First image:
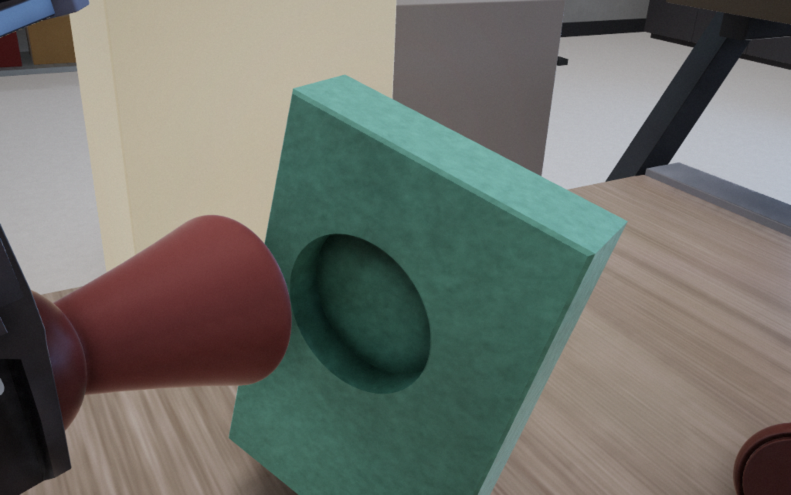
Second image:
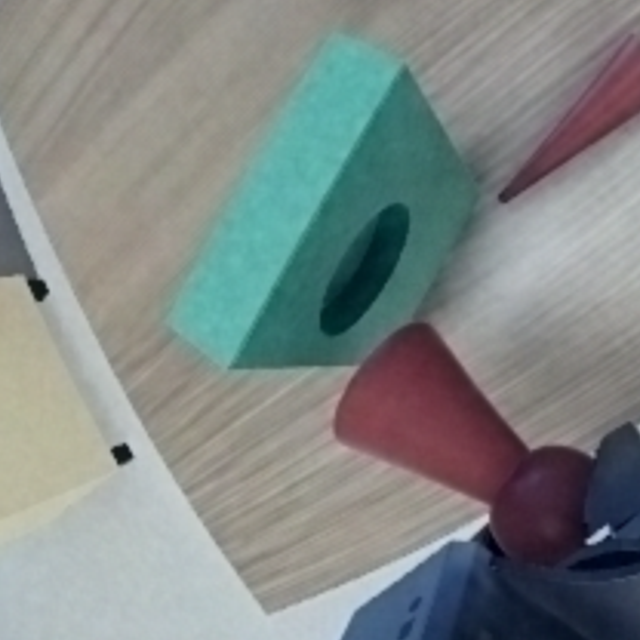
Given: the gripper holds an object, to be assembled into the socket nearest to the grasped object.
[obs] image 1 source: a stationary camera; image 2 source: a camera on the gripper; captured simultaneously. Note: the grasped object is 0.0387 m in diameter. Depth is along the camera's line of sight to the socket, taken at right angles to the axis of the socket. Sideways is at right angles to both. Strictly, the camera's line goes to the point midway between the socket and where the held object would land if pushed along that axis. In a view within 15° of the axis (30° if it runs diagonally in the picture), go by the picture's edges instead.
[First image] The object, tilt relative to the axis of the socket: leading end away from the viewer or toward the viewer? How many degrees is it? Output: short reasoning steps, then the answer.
If it were straight, the object would be seen about 53° from end-on
It's seen about 49° from end-on
Its tail end leans 53 - 49 = 4° toward the viewer, so its leading end points away from the viewer
So: 4° away
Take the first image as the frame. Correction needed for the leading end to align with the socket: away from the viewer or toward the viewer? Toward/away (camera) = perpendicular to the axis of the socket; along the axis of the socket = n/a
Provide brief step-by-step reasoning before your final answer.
The first image: leading end at (230, 298), socket at (356, 316)
The second image: leading end at (380, 380), socket at (367, 271)
Let g be the gap along the axis, d the offset away from the first image's camera, and s the offset downward in the first image
s ≈ -18.3 mm
In the first image it looks 20.8 mm out along the axis: 0.72 g + 0.69 d + 0.05 s = 20.8
In the second image it looks 17.3 mm out along the axis: 0.94 g + 0.28 d + 0.17 s = 17.3
Solving: g = 17.9 mm, d = 12.8 mm
So: toward
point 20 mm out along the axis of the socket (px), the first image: (299, 355)
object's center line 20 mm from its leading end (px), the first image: (158, 324)
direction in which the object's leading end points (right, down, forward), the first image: [0.55, -0.21, 0.81]
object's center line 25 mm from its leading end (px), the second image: (457, 436)
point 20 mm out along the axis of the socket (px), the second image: (431, 309)
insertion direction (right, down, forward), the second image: [-0.83, -0.47, 0.30]
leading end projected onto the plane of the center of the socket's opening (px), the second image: (325, 344)
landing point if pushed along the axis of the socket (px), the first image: (283, 269)
